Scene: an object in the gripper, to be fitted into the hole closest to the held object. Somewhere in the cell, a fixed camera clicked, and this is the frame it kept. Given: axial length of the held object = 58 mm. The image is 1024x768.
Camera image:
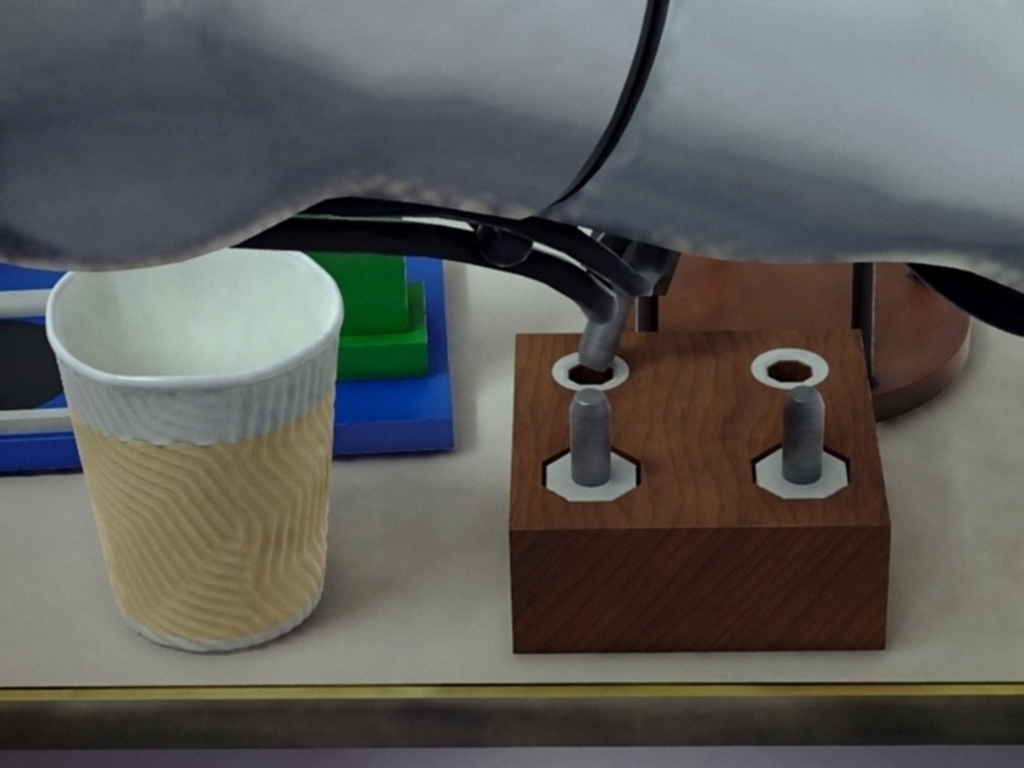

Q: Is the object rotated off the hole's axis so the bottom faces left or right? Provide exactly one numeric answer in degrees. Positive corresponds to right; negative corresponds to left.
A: -21
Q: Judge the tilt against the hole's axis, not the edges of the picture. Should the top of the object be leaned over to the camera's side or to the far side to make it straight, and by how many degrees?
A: To the camera's side, 23 degrees.
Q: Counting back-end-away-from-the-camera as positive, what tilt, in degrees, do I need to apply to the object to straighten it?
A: -23 degrees
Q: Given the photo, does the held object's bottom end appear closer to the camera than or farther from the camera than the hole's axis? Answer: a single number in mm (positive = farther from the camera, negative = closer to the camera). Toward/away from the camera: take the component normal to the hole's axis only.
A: -2
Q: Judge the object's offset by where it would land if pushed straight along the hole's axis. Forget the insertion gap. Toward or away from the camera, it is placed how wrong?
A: Too much toward the camera
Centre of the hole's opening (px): x=590, y=371
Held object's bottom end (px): x=591, y=367
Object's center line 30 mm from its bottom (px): x=630, y=259
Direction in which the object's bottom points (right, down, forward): [-0.33, 0.93, 0.15]
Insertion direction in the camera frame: [0.03, 0.85, 0.53]
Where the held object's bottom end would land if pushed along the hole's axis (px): x=591, y=374
